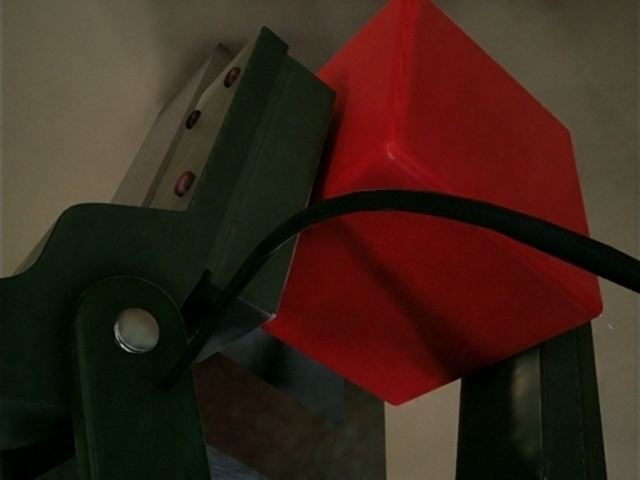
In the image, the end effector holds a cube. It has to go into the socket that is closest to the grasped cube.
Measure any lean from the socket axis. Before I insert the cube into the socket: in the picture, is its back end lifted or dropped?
Dropped

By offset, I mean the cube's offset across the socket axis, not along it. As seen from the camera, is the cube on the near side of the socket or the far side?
near

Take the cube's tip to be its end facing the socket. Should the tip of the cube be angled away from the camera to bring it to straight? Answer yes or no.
no

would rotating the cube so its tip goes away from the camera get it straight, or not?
no

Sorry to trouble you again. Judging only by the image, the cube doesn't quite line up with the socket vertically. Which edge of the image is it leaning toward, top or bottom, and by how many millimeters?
Bottom, 3.1 mm

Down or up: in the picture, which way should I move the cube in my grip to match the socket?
up

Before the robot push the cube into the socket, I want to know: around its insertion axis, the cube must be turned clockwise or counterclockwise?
Clockwise
